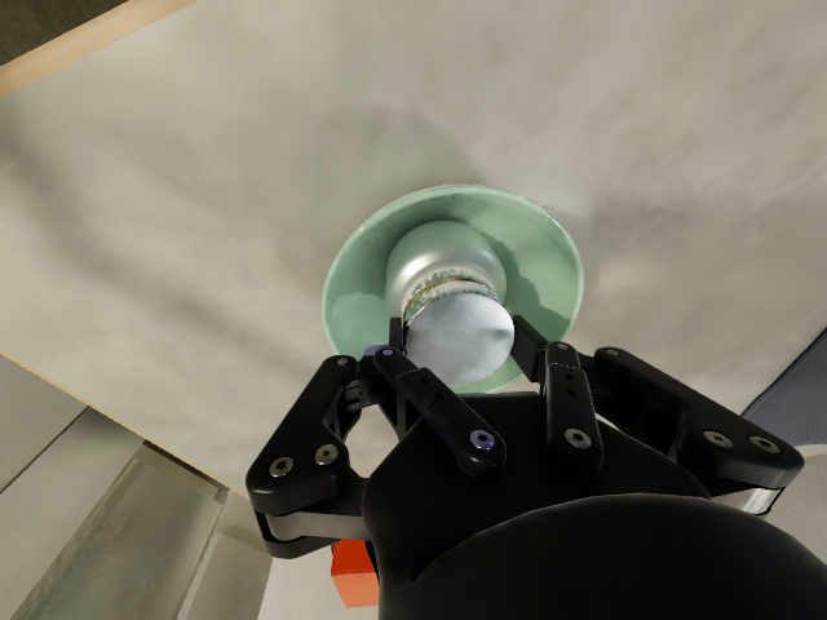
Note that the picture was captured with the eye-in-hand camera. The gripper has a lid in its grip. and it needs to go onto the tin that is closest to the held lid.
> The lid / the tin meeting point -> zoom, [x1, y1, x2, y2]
[340, 200, 540, 400]
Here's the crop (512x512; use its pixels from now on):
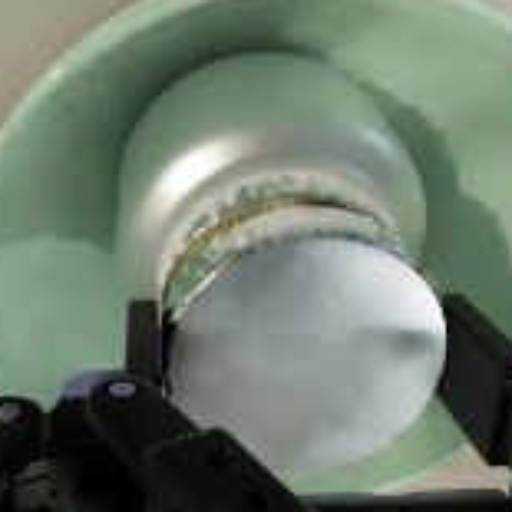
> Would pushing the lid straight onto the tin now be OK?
Not yet. Swing the lid's tail end 2.2 deg left and 8.4 deg farther from the camera, pivoting on its leading end. Shift the lid 0.0049 m closer to the camera. Then guide it straight on.
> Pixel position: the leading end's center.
(296, 333)
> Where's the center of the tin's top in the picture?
(287, 303)
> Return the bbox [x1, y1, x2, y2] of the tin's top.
[164, 193, 408, 392]
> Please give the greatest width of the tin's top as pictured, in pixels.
251
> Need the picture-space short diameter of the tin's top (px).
194
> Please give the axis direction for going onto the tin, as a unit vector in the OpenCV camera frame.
[-0.06, -0.58, 0.81]
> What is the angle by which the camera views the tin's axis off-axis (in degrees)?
39.0
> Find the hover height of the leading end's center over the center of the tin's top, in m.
0.0055
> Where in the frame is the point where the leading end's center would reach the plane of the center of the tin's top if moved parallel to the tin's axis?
(292, 318)
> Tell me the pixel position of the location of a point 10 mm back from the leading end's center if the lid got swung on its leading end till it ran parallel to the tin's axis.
(304, 361)
